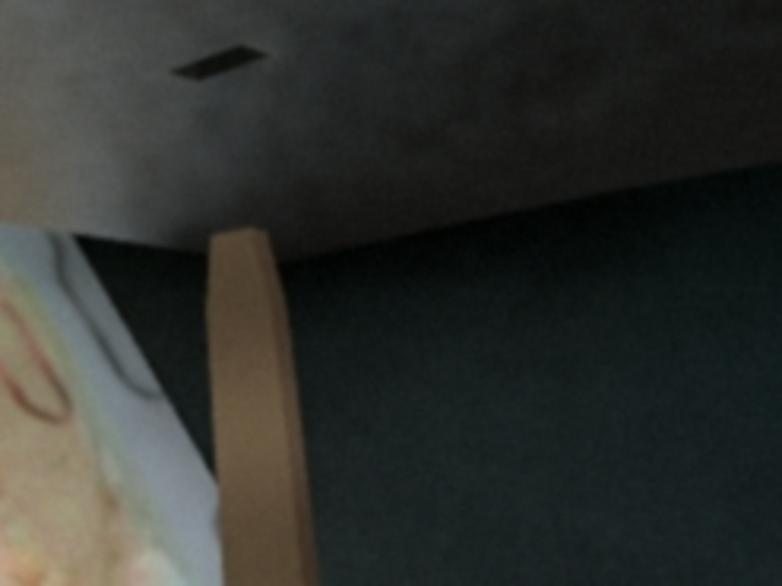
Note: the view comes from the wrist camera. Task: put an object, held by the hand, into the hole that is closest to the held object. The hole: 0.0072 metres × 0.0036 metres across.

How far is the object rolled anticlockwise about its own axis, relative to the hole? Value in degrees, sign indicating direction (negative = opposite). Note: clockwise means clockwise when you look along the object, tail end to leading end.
-9.9
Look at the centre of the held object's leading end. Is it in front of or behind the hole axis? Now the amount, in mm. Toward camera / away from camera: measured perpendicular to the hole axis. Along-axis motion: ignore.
behind, 0.9 mm
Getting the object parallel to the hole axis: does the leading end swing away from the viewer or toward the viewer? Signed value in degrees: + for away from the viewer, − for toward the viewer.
+1.5
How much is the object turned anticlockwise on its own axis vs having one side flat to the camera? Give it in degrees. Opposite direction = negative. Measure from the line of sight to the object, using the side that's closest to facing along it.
+28.5
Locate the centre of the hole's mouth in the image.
(218, 63)
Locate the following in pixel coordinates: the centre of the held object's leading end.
(238, 234)
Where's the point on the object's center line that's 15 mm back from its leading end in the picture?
(258, 436)
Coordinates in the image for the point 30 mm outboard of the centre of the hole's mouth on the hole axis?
(259, 461)
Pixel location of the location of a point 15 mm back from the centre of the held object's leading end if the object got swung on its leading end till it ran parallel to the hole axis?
(258, 436)
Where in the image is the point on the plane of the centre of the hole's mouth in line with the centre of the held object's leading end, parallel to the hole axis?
(220, 67)
